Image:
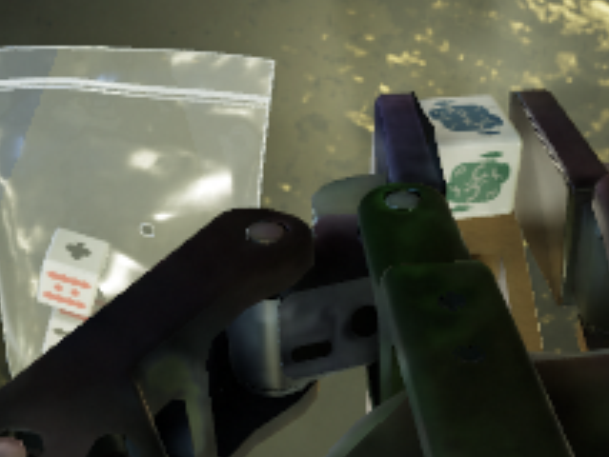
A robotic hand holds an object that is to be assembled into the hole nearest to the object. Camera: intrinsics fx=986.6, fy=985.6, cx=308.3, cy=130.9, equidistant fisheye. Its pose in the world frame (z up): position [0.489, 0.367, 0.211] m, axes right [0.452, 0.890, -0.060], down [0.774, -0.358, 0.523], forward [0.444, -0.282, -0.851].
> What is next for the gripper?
Roll the object 13° clockwise, as seen from its back end. Move the object 2 mm right and 4 mm farther from the camera. Then push it straight in.
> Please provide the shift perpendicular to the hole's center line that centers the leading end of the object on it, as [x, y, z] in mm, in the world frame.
[1.3, 2.4, -4.0]
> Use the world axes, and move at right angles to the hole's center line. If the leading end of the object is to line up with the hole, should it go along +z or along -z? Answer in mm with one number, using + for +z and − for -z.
-4
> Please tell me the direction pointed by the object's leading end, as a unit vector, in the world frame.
[0.88, -0.48, 0.00]
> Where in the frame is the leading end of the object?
(457, 194)
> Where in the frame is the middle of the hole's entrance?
(455, 284)
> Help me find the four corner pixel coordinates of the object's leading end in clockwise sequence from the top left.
(402, 172), (485, 165), (514, 216), (426, 225)
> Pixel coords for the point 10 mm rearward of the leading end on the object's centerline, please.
(463, 146)
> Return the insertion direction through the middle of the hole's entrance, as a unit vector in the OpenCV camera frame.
[-0.02, 0.85, 0.52]
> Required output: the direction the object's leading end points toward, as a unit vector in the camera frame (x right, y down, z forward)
[-0.03, 0.85, 0.52]
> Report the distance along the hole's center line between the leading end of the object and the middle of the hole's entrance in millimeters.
24 mm
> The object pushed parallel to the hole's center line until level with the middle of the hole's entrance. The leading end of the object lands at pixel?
(443, 297)
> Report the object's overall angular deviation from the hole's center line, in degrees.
0
